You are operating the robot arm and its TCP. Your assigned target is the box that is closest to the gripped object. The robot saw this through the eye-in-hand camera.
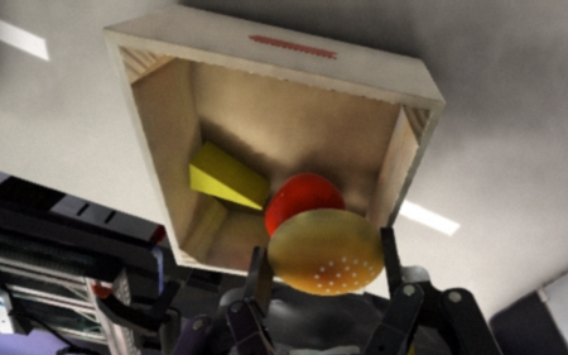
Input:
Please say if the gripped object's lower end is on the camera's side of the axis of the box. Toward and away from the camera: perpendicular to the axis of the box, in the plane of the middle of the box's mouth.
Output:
no
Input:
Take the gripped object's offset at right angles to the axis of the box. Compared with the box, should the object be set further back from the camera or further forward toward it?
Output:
Further forward
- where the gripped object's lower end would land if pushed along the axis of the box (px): [327, 246]
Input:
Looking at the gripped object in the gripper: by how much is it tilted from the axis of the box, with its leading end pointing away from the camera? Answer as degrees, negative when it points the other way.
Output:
-2
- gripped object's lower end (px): [327, 250]
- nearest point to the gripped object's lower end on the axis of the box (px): [274, 209]
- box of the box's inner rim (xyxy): [117, 43, 433, 290]
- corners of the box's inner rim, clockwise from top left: [117, 43], [433, 111], [359, 290], [181, 261]
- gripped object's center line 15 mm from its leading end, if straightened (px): [325, 269]
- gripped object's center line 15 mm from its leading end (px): [327, 270]
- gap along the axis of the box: 3.4 mm
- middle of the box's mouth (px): [276, 205]
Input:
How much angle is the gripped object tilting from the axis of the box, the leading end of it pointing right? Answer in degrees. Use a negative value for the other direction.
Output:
-5
